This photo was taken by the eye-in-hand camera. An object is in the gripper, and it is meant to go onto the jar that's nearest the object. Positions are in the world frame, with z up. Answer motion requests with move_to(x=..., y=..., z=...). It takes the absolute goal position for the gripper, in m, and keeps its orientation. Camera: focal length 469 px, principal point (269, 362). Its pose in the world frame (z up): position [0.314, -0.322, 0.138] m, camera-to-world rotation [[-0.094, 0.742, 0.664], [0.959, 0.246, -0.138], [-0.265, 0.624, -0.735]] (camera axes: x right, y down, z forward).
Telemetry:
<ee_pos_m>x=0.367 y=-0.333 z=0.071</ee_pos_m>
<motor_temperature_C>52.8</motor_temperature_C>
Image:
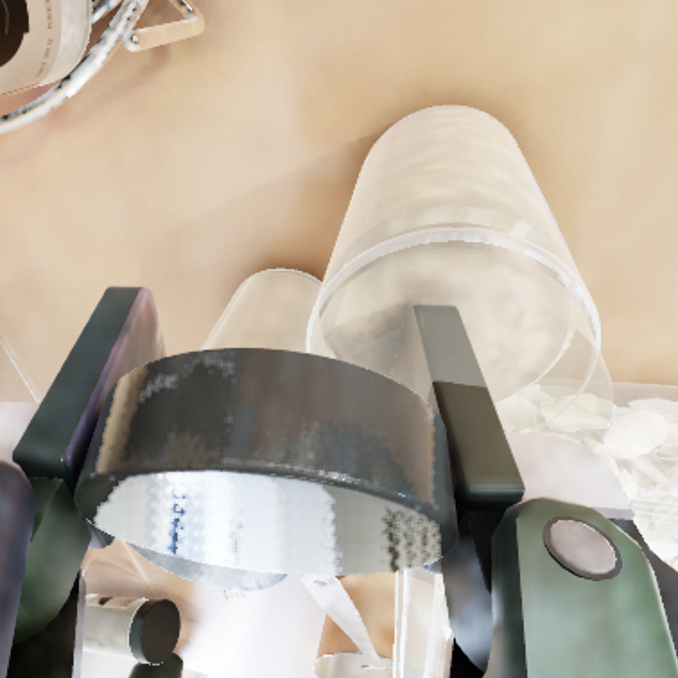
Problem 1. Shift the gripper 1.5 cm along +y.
move_to(x=0.367, y=-0.318, z=0.071)
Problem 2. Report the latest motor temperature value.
52.8 C
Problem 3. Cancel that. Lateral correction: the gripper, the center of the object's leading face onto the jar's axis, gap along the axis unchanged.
move_to(x=0.363, y=-0.312, z=0.071)
